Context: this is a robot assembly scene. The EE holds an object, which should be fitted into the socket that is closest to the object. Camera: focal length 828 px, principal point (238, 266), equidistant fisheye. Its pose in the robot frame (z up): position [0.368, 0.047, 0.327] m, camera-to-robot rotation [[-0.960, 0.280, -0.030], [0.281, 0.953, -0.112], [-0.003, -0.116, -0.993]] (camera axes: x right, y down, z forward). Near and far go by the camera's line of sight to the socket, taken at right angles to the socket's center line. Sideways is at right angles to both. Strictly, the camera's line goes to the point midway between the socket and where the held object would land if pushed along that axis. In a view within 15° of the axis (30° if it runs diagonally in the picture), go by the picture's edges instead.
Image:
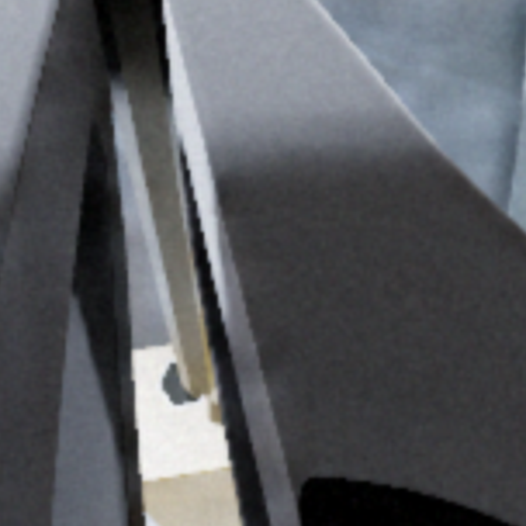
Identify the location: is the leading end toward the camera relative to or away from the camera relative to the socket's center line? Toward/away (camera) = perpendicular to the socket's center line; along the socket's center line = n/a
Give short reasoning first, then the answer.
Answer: Leading end at (199, 382), socket at (184, 381)
Gap along the axis ≈ 7.2 mm
Pushed straight in, it lands at (207, 399)
Its miss has a component of 25.3 px toward the camera
Scale that way ≈ 5.91 px/mm
Offset = 25.3 / 5.91 = 4.3 mm
So: Toward
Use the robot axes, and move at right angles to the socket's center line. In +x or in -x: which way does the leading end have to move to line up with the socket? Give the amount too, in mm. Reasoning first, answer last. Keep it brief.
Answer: Move right ≈ -2.2 mm, along [-0.99, -0.15, -0.06]
Move away from the camera ≈ 4.3 mm, along [0.16, -0.90, -0.40]
x: -2.2 × -0.99 + 4.3 × 0.16 = 2.9 mm
So: +x, 2.9 mm
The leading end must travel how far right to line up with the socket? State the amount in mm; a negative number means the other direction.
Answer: -2.2
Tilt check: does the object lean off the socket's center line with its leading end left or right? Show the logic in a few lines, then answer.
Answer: Leading end at (199, 382)
50 mm back along its center line: (165, 193)
If it were straight, that would be at (116, 185)
The difference has a component of 41.4 px right
At about 10.69 px/mm, that's 41.4 / 10.69 = 3.9 mm
Its back end leans asin(3.9 / 50) = 4° that way, so its leading end points left
So: Left
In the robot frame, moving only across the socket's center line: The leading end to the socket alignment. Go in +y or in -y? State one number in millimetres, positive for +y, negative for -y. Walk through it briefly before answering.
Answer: Move right ≈ -2.2 mm, along [-0.99, -0.15, -0.06]
Move away from the camera ≈ 4.3 mm, along [0.16, -0.90, -0.40]
y: -2.2 × -0.15 + 4.3 × -0.9 = -3.5 mm
So: -3.5
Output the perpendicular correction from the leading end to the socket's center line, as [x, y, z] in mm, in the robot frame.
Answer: [2.8, -3.5, -1.6]
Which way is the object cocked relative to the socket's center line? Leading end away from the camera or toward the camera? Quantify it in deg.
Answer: Away, 3°
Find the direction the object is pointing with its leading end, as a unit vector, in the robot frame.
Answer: [0.09, 0.36, -0.93]
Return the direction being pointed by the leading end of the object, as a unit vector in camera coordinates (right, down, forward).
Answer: [0.02, 0.47, 0.88]
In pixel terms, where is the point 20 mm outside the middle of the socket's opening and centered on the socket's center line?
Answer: (157, 327)
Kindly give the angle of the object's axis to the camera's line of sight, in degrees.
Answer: 21°
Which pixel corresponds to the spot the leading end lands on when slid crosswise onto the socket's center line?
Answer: (175, 364)
